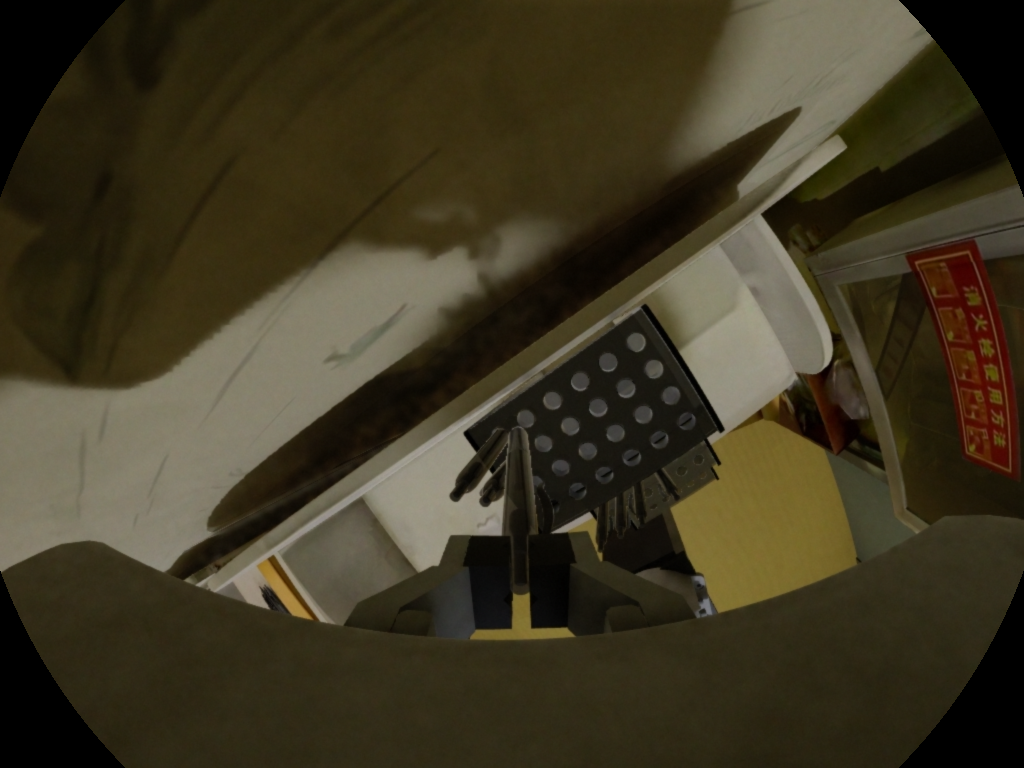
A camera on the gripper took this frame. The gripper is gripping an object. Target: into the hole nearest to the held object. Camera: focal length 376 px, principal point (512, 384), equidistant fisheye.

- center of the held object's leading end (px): (517, 428)
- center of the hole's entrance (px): (525, 419)
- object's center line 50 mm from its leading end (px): (518, 457)
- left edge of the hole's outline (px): (516, 418)
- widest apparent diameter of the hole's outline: 18 px
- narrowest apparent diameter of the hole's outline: 17 px
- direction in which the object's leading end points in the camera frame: [0.01, -0.14, 0.99]
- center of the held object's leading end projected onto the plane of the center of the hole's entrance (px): (523, 422)

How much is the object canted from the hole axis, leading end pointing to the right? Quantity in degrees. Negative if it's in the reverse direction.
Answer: -12

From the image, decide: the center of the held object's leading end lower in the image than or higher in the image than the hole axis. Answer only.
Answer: lower

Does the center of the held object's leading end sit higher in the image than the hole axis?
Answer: no
